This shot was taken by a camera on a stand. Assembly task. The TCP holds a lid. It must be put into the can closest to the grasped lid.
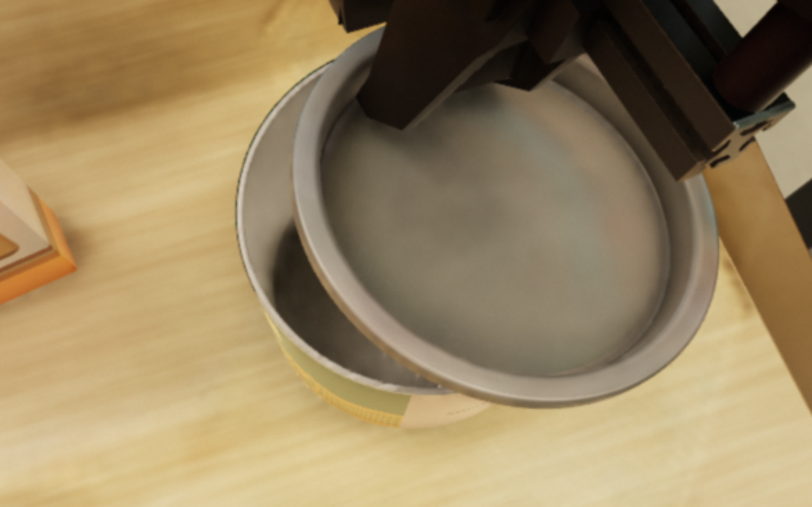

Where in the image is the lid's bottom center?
[495, 211]

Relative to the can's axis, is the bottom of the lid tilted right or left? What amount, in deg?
Left, 9.0 deg

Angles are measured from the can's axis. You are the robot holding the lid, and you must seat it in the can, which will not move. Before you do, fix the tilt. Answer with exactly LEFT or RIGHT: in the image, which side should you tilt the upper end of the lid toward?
LEFT

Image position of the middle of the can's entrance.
[426, 204]

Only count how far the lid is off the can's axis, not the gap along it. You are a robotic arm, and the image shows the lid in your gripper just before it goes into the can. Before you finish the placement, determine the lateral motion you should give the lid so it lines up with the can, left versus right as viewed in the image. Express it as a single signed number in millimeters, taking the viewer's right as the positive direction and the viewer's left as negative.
-11.1 mm

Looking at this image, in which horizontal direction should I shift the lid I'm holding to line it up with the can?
To the left.

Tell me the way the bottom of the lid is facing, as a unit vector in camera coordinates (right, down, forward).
[-0.24, 0.46, 0.85]

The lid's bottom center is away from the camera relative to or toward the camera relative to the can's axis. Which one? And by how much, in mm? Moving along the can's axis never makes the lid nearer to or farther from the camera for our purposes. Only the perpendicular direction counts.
Toward, 1.5 mm

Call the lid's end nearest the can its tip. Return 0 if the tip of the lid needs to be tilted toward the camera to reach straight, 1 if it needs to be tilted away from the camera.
1

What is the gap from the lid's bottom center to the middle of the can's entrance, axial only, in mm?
9.3 mm

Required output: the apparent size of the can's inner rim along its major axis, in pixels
365 px

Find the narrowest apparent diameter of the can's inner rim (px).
338 px

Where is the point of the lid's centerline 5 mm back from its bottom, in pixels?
[506, 196]
